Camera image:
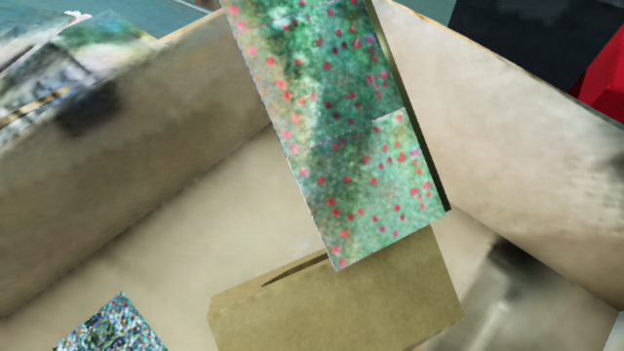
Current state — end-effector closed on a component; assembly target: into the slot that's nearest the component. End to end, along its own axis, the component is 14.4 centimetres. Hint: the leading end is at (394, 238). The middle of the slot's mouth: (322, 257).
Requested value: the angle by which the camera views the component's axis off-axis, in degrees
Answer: 70°
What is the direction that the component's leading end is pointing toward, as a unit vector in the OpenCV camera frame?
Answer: [0.39, 0.92, 0.11]
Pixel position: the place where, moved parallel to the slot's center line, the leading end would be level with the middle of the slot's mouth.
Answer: (397, 244)
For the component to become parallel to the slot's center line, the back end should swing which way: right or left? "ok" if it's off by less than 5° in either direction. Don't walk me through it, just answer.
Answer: ok
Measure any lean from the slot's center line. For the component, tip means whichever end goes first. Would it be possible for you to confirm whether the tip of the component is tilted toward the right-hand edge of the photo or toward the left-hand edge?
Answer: It is tilted toward the right-hand edge.
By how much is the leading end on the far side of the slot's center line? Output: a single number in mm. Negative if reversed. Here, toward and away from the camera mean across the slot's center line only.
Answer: -14.9
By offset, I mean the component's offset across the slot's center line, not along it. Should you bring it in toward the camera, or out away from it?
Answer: Out away from it
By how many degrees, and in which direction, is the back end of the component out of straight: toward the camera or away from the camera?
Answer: 6°, toward the camera
